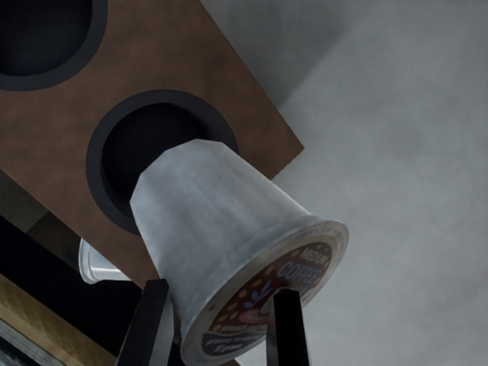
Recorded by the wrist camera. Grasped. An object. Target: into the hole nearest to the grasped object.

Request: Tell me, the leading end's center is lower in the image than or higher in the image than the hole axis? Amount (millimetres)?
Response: Lower, 3.4 mm
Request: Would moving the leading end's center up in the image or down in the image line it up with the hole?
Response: Up
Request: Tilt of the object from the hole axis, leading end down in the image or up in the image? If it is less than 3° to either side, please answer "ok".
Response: Up
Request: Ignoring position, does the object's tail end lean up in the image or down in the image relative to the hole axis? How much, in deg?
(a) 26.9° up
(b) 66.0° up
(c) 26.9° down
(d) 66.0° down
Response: c
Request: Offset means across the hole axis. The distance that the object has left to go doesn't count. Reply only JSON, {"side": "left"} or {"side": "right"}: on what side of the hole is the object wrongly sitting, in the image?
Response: {"side": "right"}
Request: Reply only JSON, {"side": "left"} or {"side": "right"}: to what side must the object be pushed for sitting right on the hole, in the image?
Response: {"side": "left"}
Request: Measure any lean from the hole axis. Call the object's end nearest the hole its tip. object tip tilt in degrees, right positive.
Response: -17.6
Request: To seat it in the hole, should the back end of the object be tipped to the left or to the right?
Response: left
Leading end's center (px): [185, 187]
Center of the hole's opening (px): [168, 167]
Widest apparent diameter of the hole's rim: 129 px
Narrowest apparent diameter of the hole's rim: 125 px
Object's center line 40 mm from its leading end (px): [260, 282]
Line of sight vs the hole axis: 12.8°
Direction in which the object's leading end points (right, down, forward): [-0.57, -0.60, 0.57]
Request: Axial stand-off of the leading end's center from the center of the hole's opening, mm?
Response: Can't tell exactly from nearly end-on: about 9 to 23 mm. A look from the side would settle it.
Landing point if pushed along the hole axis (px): [176, 176]
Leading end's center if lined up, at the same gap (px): [176, 177]
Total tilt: 33.0°
